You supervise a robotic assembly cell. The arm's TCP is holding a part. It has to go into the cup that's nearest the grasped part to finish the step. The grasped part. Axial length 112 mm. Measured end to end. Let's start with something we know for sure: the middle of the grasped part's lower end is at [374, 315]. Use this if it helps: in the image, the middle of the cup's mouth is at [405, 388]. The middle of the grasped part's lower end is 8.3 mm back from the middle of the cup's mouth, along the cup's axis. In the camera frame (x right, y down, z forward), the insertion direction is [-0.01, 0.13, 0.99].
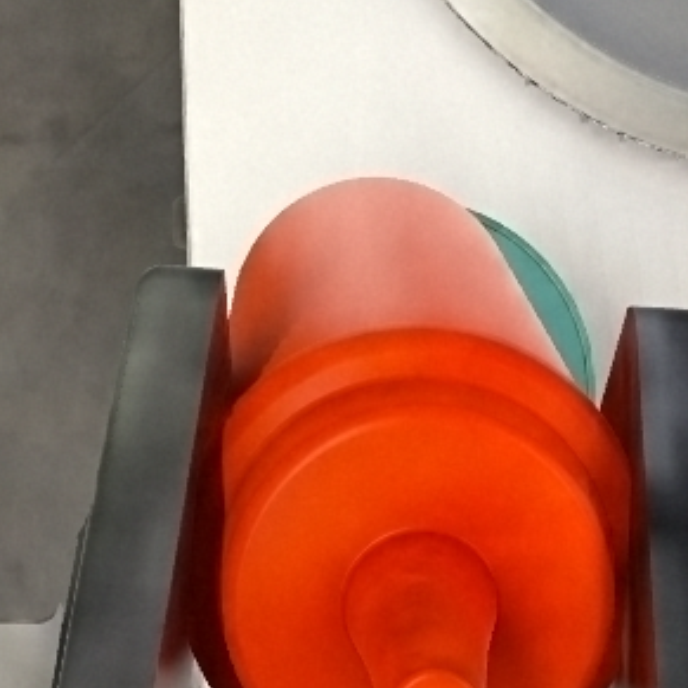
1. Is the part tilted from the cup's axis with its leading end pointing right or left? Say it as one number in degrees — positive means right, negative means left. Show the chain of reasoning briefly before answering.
Leading end at [374, 315]
50 mm back along its center line: [392, 429]
If it were straight, that would be at [364, 324]
The difference has a component of 28.7 px right
At about 10.61 px/mm, that's 28.7 / 10.61 = 2.7 mm
Its back end leans asin(2.7 / 50) = 3° that way, so its leading end points left
Final answer: -3
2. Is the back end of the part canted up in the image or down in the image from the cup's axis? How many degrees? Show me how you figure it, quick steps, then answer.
Leading end at [374, 315]
50 mm back along its center line: [392, 429]
If it were straight, that would be at [364, 324]
The difference has a component of 105.3 px down in the image
At about 10.76 px/mm, that's 105.3 / 10.76 = 9.8 mm
Its back end leans asin(9.8 / 50) = 11° that way, so its leading end points up in the image
Final answer: 11° down
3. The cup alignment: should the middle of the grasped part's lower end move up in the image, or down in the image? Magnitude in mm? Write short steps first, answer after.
Leading end at [374, 315], cup at [405, 388]
Gap along the axis ≈ 8.3 mm
Pushed straight in, it lands at [375, 314]
Its miss has a component of 74.0 px up in the image
Scale that way ≈ 7.9 px/mm
Offset = 74.0 / 7.9 = 9.4 mm
Final answer: 9.4 mm down
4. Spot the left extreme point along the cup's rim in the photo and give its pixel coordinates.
[223, 388]
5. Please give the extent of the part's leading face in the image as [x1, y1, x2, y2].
[232, 175, 513, 454]
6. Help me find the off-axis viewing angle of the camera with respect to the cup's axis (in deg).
3
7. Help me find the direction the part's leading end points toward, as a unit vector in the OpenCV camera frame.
[-0.07, -0.07, 1.00]
